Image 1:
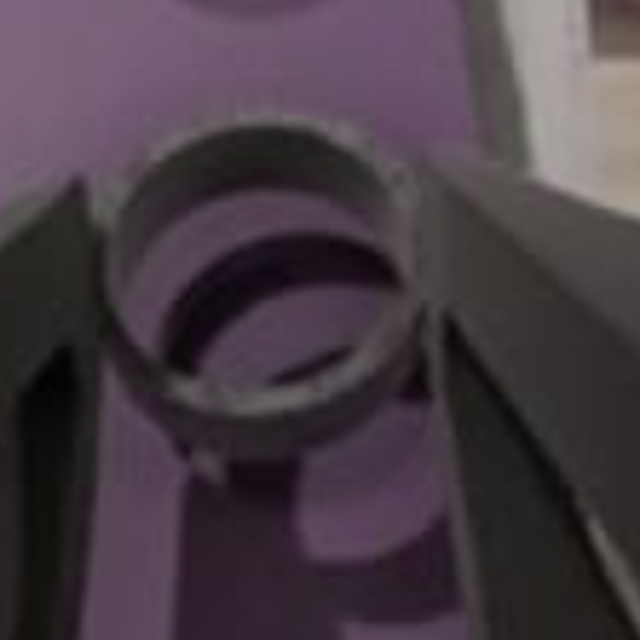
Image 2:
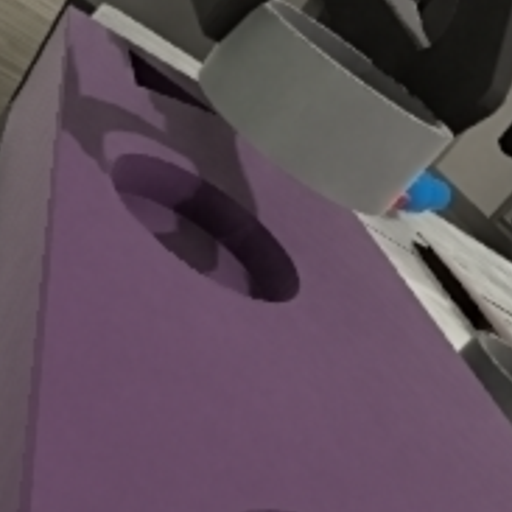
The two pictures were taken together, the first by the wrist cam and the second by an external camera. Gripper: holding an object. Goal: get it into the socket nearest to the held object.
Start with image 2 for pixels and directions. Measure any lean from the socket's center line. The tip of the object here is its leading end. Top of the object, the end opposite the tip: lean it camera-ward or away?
Away

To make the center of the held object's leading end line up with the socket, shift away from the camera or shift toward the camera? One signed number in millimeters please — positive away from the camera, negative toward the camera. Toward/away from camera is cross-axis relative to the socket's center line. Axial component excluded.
-0.9
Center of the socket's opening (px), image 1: (298, 364)
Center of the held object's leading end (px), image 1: (264, 309)
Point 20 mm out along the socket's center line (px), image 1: (289, 285)
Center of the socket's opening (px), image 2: (208, 222)
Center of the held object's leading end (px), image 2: (293, 136)
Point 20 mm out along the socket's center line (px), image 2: (304, 89)
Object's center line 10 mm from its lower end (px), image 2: (347, 67)
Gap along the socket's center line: 14.7 mm
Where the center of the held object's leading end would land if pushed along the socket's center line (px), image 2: (224, 230)
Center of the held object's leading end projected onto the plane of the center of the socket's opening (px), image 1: (273, 364)
